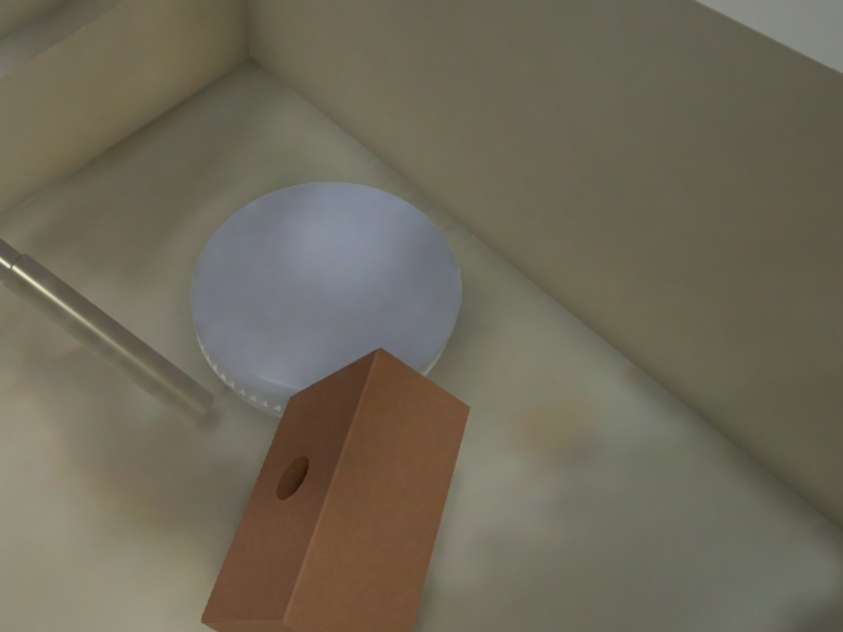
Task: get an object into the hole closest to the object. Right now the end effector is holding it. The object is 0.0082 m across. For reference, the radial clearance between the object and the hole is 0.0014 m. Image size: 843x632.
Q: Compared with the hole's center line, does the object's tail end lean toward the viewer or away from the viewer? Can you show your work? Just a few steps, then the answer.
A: If it were straight, the object would be seen about 76° from end-on
It's seen about 79° from end-on
Its tail end leans 79 - 76 = 3° away from the viewer, so its leading end points toward the viewer
Answer: away
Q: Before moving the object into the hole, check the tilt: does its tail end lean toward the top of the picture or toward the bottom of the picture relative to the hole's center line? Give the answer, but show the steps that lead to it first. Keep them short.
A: Leading end at [202, 410]
30 mm back along its center line: [90, 326]
If it were straight, that would be at [83, 336]
The difference has a component of 12.5 px toward the top of the picture
At about 4.78 px/mm, that's 12.5 / 4.78 = 2.6 mm
Its tail end leans asin(2.6 / 30) = 5° that way, so its leading end points toward the bottom of the picture
Answer: up
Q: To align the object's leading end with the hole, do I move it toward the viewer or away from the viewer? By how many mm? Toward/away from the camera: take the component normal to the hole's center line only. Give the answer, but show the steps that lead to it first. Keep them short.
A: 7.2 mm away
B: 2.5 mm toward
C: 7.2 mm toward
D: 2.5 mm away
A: Leading end at [202, 410], hole at [292, 477]
Gap along the axis ≈ 24.4 mm
Pushed straight in, it lands at [294, 466]
Its miss has a component of 4.6 px away from the viewer
Scale that way ≈ 1.86 px/mm
Offset = 4.6 / 1.86 = 2.5 mm
Answer: B
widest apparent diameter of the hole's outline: 51 px
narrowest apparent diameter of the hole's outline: 21 px
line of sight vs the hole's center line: 67°
